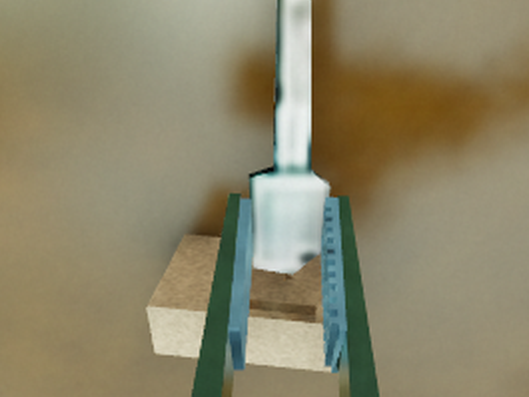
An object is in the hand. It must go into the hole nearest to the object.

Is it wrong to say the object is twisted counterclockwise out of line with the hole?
No
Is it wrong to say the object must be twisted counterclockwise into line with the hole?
Yes
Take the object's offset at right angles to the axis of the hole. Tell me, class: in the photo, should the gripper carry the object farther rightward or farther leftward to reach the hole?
It should carry it farther leftward.
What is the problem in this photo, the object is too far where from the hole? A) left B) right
B
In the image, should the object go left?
Yes
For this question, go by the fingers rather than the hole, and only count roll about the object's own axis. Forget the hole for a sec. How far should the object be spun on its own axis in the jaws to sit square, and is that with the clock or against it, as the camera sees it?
6 degrees with the clock
